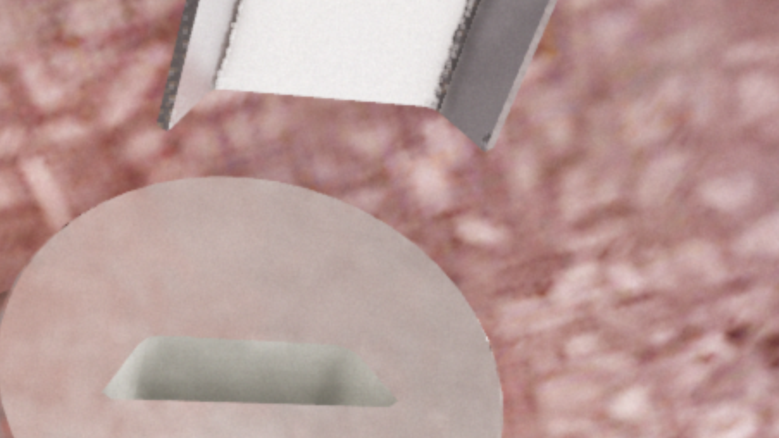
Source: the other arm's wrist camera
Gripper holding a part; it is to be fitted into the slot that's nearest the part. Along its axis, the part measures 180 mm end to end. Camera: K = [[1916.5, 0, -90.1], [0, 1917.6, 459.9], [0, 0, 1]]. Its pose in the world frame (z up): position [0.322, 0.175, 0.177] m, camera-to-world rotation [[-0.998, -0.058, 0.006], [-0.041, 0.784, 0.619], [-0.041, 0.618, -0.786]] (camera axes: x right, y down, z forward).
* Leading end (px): [322, 113]
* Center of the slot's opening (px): [247, 370]
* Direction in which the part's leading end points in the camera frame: [-0.07, 0.60, 0.80]
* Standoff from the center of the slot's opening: 29 mm
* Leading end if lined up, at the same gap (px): [327, 110]
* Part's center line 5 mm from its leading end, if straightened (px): [338, 58]
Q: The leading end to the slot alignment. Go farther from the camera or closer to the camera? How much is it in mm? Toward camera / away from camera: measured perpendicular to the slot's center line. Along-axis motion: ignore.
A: 0 mm
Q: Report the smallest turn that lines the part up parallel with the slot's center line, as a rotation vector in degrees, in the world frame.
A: [-5, 1, 2]
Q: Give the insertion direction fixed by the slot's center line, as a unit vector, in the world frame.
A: [0.00, 0.94, -0.34]
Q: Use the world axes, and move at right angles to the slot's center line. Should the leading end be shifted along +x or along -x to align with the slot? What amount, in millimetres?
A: 0 mm
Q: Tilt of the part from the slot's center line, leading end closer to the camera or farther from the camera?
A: Closer
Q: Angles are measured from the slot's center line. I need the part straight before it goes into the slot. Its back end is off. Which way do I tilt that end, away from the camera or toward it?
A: Toward the camera.
